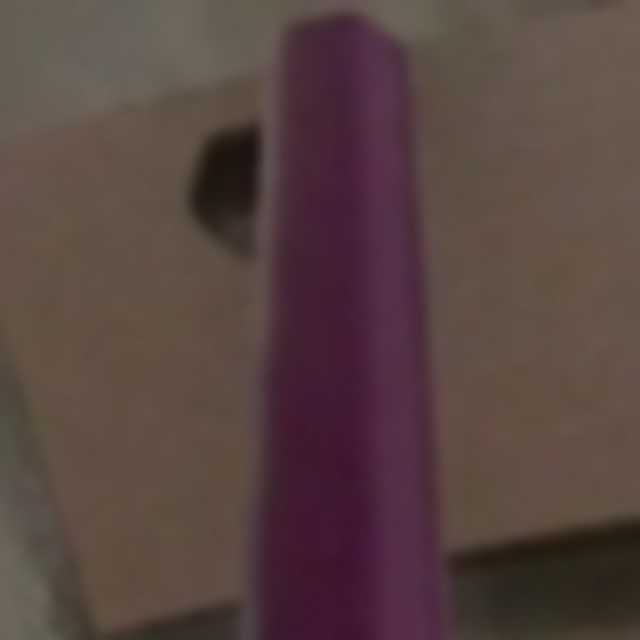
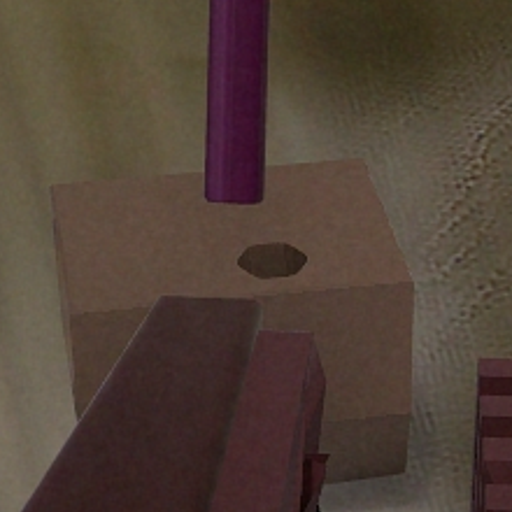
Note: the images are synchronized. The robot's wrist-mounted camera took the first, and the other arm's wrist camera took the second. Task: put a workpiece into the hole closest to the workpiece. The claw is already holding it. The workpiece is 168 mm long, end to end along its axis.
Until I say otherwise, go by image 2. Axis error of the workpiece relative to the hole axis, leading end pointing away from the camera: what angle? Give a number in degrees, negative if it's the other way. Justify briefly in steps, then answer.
If it were straight, the workpiece would be seen about 61° from end-on
It's seen about 86° from end-on
Its tail end leans 86 - 61 = 25° away from the camera, so its leading end points toward the camera
Answer: -25
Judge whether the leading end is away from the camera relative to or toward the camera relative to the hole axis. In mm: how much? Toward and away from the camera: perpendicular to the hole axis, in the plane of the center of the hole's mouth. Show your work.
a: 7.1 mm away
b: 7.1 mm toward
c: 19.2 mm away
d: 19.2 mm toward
Leading end at (234, 202), hole at (272, 260)
Gap along the axis ≈ 13.7 mm
Pushed straight in, it lands at (237, 287)
Its miss has a component of 25.9 px toward the camera
Scale that way ≈ 3.65 px/mm
Offset = 25.9 / 3.65 = 7.1 mm
Answer: b
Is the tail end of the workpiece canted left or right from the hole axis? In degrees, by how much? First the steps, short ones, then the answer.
Leading end at (234, 202)
20 mm back along its center line: (238, 54)
If it were straight, that would be at (230, 69)
The difference has a component of 8.2 px right
At about 7.5 px/mm, that's 8.2 / 7.5 = 1.1 mm
Its tail end leans asin(1.1 / 20) = 3° that way, so its leading end points left
Answer: right, 3 degrees
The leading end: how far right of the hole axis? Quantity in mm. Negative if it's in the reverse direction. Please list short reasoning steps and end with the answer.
Leading end at (234, 202), hole at (272, 260)
Gap along the axis ≈ 13.7 mm
Pushed straight in, it lands at (237, 287)
Its miss has a component of 35.9 px left
Scale that way ≈ 7.03 px/mm
Offset = 35.9 / 7.03 = 5.1 mm
Answer: -5.1
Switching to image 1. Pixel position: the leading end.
(336, 65)
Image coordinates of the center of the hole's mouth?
(264, 188)
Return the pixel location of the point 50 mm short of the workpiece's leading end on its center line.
(341, 425)
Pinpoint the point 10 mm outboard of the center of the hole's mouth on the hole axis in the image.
(262, 182)
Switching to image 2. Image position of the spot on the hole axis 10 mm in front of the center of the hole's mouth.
(271, 199)
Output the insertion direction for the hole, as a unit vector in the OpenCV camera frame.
[-0.01, 0.82, 0.57]
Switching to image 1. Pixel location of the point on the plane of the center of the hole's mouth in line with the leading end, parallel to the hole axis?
(333, 83)
